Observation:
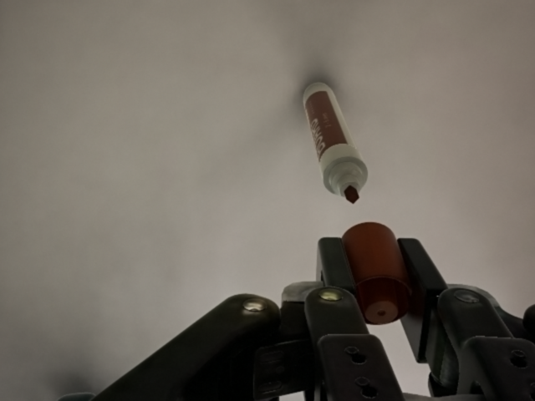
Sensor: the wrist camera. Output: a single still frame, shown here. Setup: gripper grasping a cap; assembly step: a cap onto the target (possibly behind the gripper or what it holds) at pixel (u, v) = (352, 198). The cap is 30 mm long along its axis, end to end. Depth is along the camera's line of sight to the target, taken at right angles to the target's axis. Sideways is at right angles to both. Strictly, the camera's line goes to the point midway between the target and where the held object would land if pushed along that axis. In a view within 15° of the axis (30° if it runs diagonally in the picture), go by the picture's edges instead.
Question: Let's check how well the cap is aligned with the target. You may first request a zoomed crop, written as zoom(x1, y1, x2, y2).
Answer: zoom(290, 180, 440, 330)
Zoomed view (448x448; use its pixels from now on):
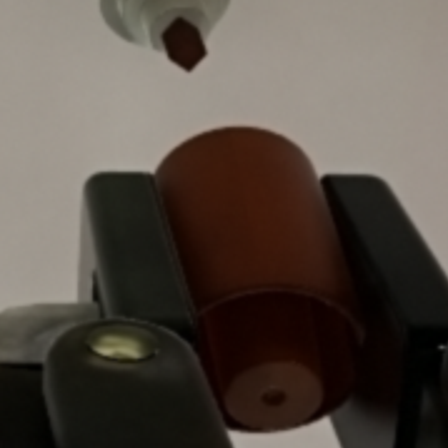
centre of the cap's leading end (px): (232, 192)
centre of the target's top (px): (188, 56)
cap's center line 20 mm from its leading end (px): (258, 319)
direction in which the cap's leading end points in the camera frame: [0.03, -0.55, 0.83]
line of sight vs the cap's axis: 38.9°
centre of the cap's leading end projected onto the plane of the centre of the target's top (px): (189, 68)

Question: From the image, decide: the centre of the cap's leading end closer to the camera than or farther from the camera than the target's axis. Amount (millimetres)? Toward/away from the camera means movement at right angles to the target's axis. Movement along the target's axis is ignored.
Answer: 1.6 mm farther

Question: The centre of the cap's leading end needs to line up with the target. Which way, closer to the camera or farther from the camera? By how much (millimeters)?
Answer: 1.6 mm closer

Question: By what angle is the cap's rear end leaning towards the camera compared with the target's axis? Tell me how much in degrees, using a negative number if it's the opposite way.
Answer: -1.5

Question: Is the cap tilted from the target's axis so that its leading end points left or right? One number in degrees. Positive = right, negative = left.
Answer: 4.7

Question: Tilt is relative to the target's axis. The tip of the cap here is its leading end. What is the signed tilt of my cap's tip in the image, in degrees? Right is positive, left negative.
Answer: 4.7°
